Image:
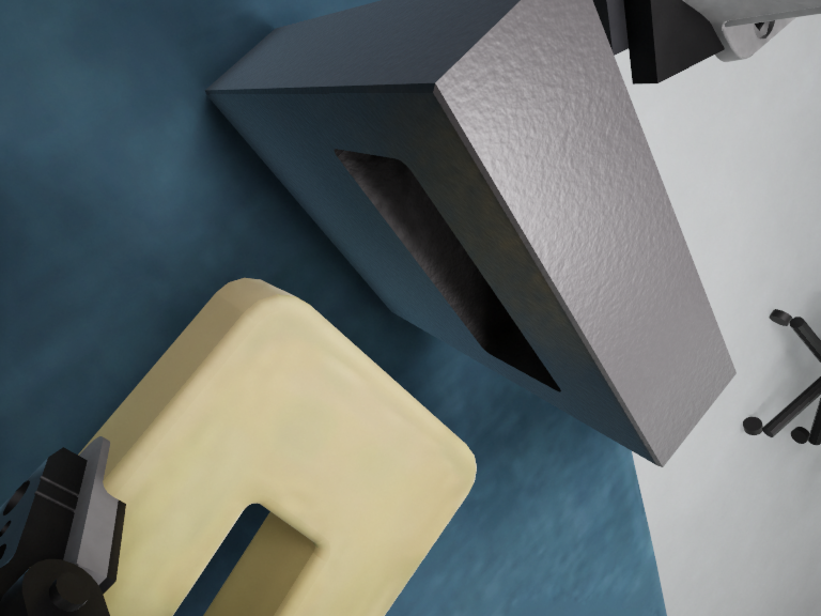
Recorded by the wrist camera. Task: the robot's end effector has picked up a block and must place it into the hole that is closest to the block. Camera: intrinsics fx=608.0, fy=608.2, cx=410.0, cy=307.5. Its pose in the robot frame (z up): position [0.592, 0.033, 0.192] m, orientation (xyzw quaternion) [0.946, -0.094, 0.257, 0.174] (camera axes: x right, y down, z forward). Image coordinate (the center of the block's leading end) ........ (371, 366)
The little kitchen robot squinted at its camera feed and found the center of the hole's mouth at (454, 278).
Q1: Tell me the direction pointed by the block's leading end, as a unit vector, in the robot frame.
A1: [0.82, 0.58, -0.05]

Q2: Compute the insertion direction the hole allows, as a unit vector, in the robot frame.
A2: [0.85, 0.53, 0.00]

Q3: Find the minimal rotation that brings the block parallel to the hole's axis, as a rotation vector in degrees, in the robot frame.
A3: [2, -3, -3]

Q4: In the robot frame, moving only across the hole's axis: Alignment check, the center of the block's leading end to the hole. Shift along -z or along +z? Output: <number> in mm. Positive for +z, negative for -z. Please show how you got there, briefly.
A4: Move right ≈ 0.1 mm, along [0.43, -0.69, 0.59]
Move to the far side ≈ -10.4 mm, along [0.31, -0.50, -0.81]
z: 0.1 × 0.59 + -10.4 × -0.81 = 8.5 mm
Answer: 8.5

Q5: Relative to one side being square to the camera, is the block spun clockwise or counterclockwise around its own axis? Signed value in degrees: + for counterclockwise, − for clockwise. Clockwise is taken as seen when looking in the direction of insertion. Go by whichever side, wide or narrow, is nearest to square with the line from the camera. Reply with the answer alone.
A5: -30

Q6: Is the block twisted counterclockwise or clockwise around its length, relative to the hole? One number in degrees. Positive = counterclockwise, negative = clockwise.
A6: 7

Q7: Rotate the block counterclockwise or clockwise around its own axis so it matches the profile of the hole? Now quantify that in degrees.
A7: clockwise, 7 degrees

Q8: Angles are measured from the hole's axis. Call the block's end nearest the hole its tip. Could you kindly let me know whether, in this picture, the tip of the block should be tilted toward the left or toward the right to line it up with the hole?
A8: The tip should be tilted toward the right.

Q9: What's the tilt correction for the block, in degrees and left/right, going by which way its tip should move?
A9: 4° right

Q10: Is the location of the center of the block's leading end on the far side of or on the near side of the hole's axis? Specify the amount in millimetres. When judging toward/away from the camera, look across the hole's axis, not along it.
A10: far side, 10.4 mm

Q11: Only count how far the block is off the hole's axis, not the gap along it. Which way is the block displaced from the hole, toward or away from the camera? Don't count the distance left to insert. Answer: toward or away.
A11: away
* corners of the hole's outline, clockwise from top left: (330, 147), (403, 160), (564, 395), (485, 351)
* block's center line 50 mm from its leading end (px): (228, 544)
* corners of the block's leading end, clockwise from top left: (255, 272), (296, 291), (482, 457), (421, 417)
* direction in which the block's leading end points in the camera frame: [0.61, -0.76, 0.20]
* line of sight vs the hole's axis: 75 degrees

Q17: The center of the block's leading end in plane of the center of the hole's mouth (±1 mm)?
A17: no
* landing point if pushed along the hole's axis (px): (446, 286)
